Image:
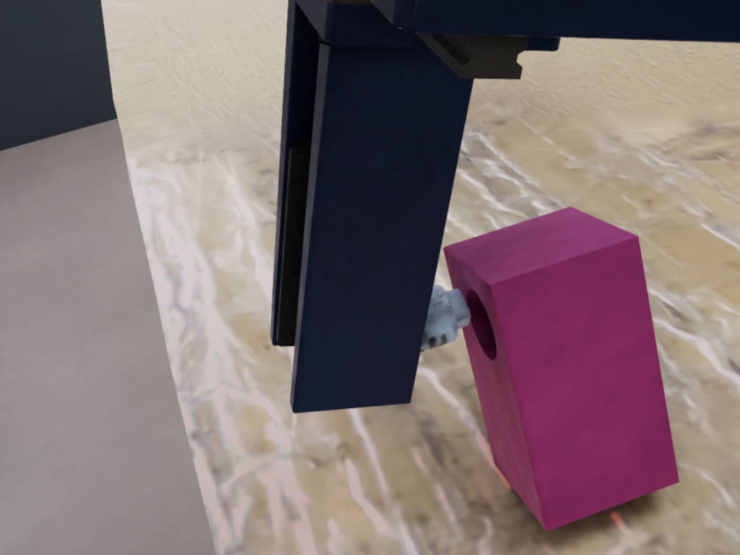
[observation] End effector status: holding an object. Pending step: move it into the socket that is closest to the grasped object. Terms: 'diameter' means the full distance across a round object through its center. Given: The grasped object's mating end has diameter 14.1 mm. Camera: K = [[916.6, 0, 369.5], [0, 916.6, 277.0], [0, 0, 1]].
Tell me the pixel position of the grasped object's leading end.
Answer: (464, 306)

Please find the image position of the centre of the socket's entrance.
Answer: (481, 324)

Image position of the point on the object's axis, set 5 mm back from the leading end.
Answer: (444, 312)

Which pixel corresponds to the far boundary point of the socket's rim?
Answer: (472, 326)

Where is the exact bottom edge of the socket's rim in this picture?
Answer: (493, 361)

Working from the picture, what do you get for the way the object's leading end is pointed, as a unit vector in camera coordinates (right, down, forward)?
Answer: [0.95, -0.30, 0.13]

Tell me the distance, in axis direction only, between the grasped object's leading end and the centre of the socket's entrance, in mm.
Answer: 1.5 mm

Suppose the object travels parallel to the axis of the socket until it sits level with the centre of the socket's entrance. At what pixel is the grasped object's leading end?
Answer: (470, 304)

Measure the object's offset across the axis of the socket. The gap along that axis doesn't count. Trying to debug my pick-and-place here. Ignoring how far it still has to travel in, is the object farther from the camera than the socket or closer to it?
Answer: Farther

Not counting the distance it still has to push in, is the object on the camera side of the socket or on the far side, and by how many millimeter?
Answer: On the far side, 3.1 mm.

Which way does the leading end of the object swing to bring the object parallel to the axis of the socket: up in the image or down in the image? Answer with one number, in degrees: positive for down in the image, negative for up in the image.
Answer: 0

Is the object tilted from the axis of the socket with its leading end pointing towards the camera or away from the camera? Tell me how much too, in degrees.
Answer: Towards, 1°
